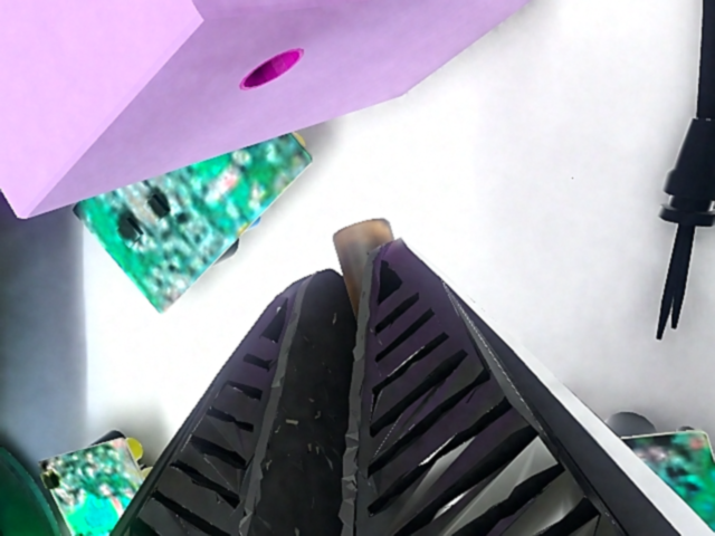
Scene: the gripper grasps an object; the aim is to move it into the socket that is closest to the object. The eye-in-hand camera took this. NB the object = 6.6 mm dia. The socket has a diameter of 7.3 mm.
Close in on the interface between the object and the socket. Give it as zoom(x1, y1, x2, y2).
zoom(130, 0, 490, 360)
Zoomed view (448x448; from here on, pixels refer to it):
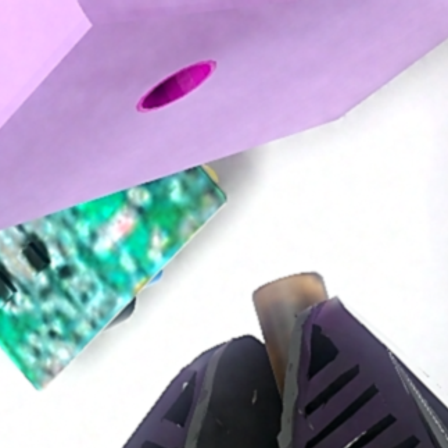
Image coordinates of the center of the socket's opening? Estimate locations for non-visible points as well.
(176, 86)
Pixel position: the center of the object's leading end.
(286, 284)
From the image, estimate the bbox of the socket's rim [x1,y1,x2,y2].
[141, 63, 211, 109]
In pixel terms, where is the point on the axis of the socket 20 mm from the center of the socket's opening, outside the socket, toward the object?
(286, 276)
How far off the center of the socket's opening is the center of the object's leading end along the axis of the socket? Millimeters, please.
20.6 mm
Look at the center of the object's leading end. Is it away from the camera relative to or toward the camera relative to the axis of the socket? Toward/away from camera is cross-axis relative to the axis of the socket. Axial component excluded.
Toward
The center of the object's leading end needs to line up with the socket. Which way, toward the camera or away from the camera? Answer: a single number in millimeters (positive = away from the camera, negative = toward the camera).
+2.3
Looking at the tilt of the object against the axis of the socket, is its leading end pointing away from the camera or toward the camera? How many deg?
Away, 12°
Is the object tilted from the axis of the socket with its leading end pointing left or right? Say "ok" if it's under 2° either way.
Right
